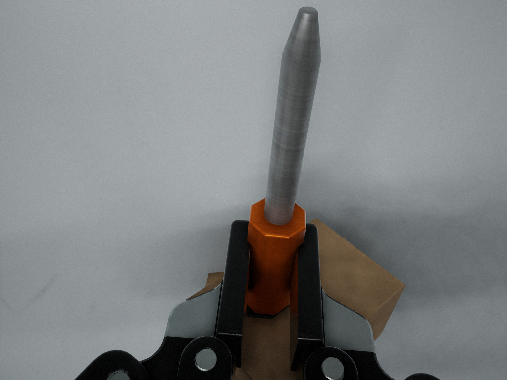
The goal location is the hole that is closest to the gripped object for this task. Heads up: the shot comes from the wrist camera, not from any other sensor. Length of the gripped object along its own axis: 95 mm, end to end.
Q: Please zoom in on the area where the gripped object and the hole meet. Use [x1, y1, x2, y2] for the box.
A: [190, 180, 390, 380]
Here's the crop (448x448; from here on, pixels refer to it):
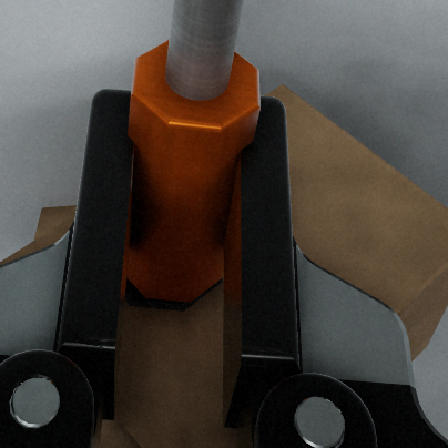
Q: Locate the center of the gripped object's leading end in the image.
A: [170, 257]
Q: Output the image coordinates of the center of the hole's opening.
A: [160, 254]
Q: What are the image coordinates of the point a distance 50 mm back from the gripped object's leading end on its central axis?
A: [205, 17]
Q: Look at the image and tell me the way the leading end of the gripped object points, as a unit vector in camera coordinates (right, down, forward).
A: [-0.06, 0.74, 0.67]
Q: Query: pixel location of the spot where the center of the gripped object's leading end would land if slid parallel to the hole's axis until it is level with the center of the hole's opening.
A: [169, 265]
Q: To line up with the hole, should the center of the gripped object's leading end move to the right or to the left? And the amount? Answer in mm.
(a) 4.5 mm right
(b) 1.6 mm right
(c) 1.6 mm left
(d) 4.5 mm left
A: c
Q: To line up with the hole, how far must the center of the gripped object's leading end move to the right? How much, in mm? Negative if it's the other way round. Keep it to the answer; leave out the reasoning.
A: -1.6
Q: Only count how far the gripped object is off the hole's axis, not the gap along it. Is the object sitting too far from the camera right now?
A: No
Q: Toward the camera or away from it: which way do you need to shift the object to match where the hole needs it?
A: Away
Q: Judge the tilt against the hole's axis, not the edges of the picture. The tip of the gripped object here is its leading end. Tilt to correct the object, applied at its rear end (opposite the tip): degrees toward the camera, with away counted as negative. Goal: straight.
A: -2°
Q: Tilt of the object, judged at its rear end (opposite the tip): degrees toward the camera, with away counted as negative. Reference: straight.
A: 2°
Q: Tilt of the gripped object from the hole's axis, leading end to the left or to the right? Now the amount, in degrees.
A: Left, 1 degree
